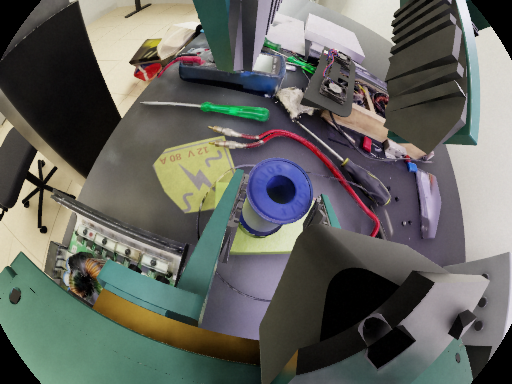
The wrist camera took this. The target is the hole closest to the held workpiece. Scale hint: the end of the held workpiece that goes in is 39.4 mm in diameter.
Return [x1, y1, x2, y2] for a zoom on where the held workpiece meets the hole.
[210, 170, 320, 280]
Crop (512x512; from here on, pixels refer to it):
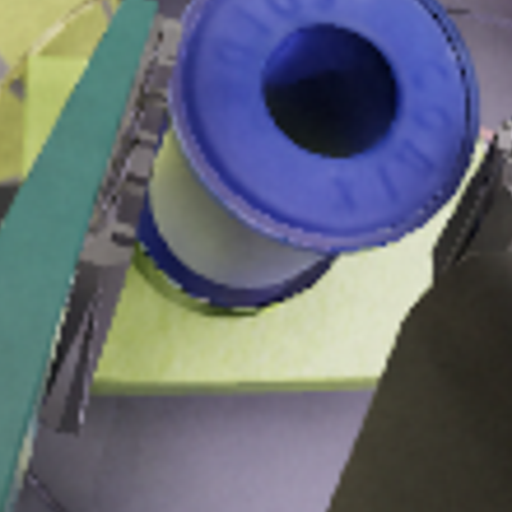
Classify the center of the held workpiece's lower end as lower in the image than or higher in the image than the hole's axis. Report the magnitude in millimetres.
Lower, 2.9 mm
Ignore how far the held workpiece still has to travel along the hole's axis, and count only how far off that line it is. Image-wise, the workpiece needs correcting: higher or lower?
Higher
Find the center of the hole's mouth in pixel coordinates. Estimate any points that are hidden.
[226, 210]
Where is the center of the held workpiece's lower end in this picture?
[241, 196]
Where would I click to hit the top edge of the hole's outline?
[226, 107]
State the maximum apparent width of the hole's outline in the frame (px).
217 px
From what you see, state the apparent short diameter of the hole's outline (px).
205 px
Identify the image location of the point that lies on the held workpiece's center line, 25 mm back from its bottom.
[276, 156]
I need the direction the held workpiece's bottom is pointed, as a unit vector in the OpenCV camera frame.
[-0.18, 0.33, 0.93]
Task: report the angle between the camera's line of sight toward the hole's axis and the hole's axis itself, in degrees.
18.7°
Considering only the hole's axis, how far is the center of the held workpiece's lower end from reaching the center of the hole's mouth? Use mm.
Hard to tell from this far: roughly 7 to 26 mm. A closer look would help.
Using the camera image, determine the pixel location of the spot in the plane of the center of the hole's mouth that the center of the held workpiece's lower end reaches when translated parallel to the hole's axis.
[217, 223]
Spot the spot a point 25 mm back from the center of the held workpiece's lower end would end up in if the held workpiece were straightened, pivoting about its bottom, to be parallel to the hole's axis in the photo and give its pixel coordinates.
[279, 152]
